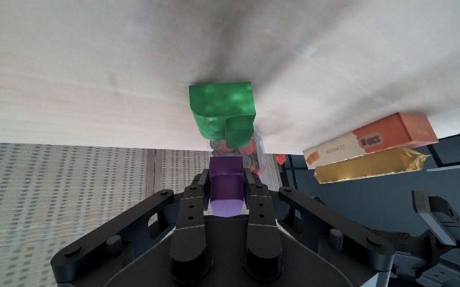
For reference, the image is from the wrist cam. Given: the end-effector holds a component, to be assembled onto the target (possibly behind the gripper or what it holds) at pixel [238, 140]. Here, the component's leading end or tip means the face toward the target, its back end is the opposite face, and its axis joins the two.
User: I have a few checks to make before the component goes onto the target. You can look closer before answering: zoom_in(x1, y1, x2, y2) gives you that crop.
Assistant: zoom_in(180, 110, 300, 230)
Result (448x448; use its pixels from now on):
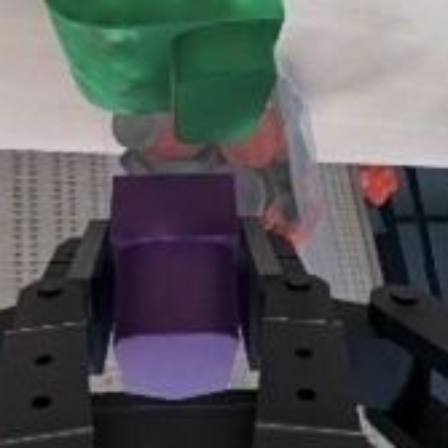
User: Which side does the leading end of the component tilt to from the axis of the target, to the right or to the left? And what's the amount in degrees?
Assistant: right, 3 degrees
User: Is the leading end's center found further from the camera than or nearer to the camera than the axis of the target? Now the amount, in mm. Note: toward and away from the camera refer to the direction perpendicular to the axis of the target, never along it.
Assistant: Unclear from this view: probably between 6 mm further and 16 mm further. A closer look or another angle would help.
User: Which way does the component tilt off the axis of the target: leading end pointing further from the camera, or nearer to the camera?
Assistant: further
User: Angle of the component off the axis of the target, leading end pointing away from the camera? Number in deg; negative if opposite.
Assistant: +19
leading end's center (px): [174, 232]
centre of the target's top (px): [220, 113]
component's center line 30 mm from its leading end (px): [176, 336]
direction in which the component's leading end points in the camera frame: [-0.03, -0.79, 0.61]
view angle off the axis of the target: 70 degrees
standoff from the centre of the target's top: 32 mm
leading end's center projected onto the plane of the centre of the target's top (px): [164, 129]
